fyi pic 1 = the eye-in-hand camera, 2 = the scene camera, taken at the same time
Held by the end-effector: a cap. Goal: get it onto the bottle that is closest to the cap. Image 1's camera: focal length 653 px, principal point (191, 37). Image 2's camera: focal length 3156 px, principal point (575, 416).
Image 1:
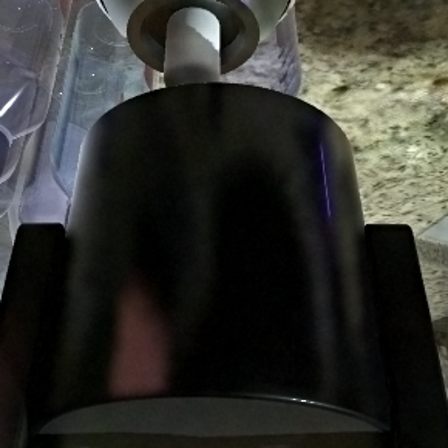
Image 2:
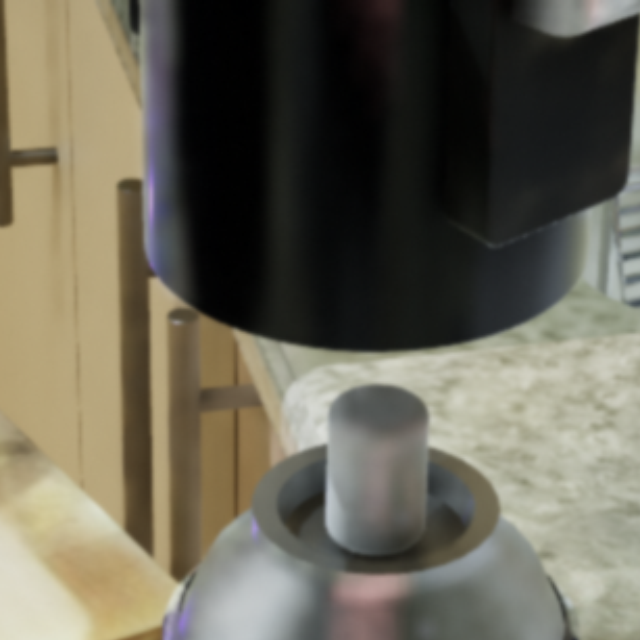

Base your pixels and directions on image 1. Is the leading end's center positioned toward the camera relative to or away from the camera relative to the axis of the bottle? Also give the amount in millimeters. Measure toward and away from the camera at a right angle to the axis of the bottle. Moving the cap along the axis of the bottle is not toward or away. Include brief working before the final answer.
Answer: Image 1: leading end at (215, 169), bottle at (192, 84)
Image 2: leading end at (367, 239), bottle at (378, 405)
Let g be the gap along the axis, d the offset away from image 1's camera, and s the offset to the right in image 1
s ≈ 4.9 mm
In image 1 it looks 16.0 mm out along the axis: 0.77 g + 0.64 d - 0.01 s = 16.0
In image 2 it looks -1.8 mm across the axis (right is positive): 0.8 d - 0.61 s = -1.8
Solving: g = 19.6 mm, d = 1.5 mm
=> away, 1.5 mm
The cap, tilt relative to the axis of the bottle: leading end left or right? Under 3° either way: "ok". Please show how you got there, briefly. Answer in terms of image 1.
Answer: Leading end at (215, 169)
30 mm back along its center line: (214, 331)
If it were straight, that would be at (216, 332)
The difference has a component of 1.6 px left
At about 6.31 px/mm, that's 1.6 / 6.31 = 0.3 mm
Its back end leans asin(0.3 / 30) = 1° that way, so its leading end points right
=> ok
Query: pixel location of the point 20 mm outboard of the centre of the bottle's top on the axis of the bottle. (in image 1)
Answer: (189, 166)
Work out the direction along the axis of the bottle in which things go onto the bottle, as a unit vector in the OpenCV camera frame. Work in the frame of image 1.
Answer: [0.02, -0.72, 0.69]
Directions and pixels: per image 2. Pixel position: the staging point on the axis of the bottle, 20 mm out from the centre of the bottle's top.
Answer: (382, 256)
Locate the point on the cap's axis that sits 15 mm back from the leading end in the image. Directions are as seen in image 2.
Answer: (370, 123)
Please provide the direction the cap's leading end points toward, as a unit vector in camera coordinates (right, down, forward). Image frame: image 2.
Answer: [-0.05, 0.85, 0.53]
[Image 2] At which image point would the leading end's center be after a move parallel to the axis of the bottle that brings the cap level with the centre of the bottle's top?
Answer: (364, 384)
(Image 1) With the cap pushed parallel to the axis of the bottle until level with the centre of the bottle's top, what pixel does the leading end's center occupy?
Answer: (215, 88)
